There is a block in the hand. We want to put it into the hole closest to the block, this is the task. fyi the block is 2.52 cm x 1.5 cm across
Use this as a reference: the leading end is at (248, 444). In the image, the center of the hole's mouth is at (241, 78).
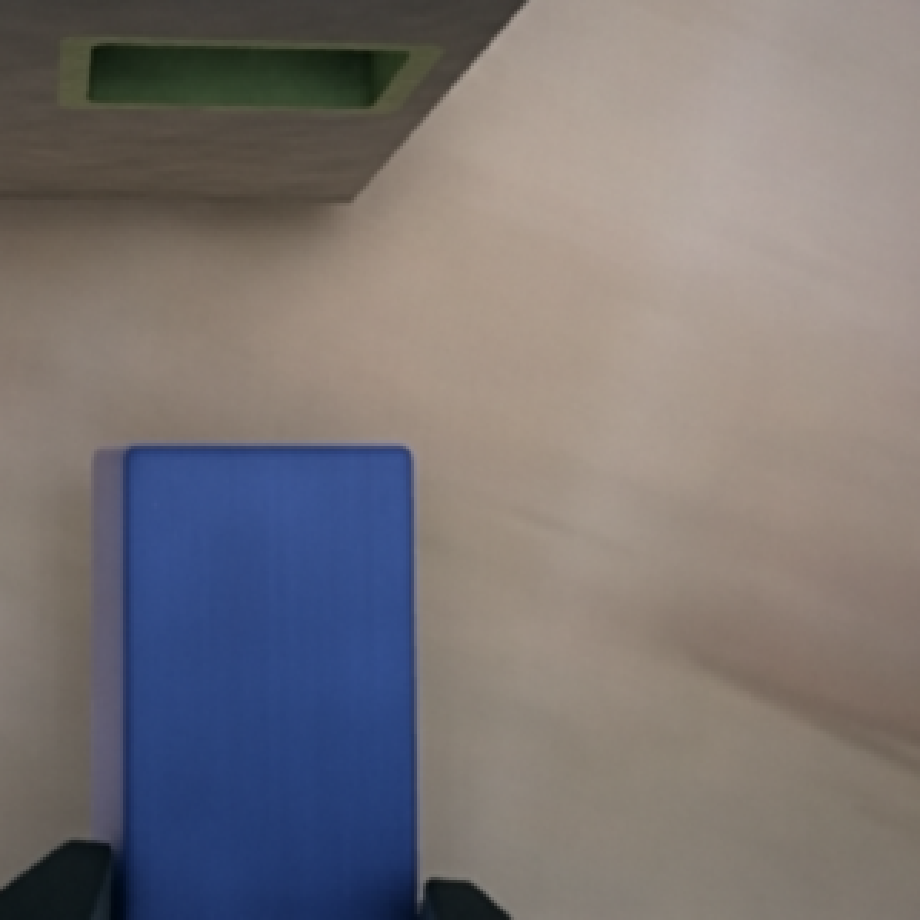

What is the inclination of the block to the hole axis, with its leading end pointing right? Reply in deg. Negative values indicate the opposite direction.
+0.4
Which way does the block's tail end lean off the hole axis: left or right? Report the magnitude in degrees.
0.4° left
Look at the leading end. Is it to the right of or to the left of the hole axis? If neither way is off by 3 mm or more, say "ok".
ok
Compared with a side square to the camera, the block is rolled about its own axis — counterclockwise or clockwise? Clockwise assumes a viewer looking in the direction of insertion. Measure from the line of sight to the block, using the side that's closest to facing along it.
clockwise
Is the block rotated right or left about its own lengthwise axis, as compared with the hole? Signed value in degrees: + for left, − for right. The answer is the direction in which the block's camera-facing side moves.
-9.6
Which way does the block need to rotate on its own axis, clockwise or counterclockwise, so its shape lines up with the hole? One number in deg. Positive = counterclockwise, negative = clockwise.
+9.6
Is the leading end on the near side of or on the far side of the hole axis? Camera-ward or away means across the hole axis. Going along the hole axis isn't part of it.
far side
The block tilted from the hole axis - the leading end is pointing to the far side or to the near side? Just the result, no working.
near side
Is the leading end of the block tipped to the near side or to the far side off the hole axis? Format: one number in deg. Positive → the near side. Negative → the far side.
+4.0
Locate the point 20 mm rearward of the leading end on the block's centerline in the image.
(249, 677)
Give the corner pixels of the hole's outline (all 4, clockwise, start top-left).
(91, 43), (413, 51), (371, 108), (86, 102)
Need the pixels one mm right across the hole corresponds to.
11.7
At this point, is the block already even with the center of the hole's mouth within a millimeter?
no
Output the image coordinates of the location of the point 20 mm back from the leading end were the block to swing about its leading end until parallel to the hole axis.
(251, 679)
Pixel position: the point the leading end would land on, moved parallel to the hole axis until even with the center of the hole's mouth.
(244, 101)
